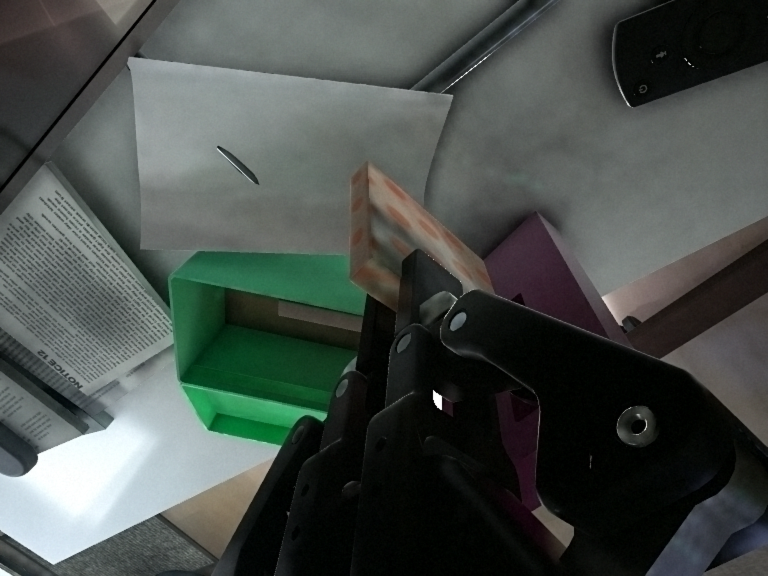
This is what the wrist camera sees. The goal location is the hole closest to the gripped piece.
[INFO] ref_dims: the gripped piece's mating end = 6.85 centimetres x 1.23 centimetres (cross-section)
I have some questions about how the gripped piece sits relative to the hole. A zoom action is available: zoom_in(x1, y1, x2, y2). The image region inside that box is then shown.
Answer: zoom_in(270, 170, 610, 510)
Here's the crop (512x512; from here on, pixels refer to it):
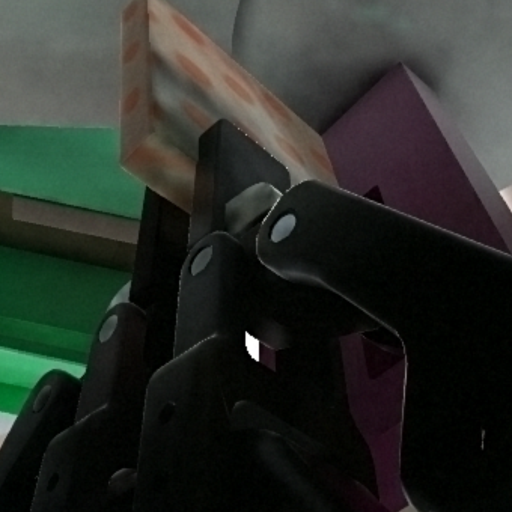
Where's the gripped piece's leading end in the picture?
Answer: [332, 220]
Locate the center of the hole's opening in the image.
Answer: [374, 267]
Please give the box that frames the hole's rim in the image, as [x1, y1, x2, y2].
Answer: [336, 183, 428, 382]
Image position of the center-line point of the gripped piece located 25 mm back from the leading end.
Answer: [271, 177]
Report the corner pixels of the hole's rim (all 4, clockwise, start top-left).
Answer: [336, 218], [377, 183], [428, 340], [370, 382]
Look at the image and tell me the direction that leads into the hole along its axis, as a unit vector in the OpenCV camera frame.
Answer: [0.77, 0.60, 0.22]
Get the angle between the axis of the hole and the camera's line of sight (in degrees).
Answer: 60.5
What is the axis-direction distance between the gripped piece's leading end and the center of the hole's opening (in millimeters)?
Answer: 11.6
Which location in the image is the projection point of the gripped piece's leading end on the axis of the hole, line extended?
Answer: [343, 242]
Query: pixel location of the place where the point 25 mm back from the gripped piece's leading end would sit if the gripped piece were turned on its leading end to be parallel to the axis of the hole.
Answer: [266, 167]
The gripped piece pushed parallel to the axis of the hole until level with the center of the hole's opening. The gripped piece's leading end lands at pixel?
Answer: [361, 244]
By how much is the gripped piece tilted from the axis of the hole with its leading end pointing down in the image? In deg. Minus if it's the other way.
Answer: -3.1
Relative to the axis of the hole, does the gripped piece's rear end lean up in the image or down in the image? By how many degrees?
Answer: 3.1 deg down
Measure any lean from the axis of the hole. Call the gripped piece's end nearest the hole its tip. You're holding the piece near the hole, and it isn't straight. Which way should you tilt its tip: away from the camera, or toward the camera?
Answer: toward
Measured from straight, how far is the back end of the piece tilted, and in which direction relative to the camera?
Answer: 14.2°, toward the camera
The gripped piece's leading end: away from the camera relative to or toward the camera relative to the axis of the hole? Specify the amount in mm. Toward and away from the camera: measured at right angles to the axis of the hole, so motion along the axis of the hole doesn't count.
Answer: 13.8 mm away
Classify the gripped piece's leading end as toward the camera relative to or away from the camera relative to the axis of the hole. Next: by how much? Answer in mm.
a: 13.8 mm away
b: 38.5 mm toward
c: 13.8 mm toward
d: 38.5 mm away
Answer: a
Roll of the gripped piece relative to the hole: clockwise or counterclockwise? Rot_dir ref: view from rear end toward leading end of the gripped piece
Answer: Clockwise
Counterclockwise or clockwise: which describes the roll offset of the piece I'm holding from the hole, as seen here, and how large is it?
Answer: Clockwise, 3.5°.
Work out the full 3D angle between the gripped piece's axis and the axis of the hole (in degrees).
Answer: 14.5
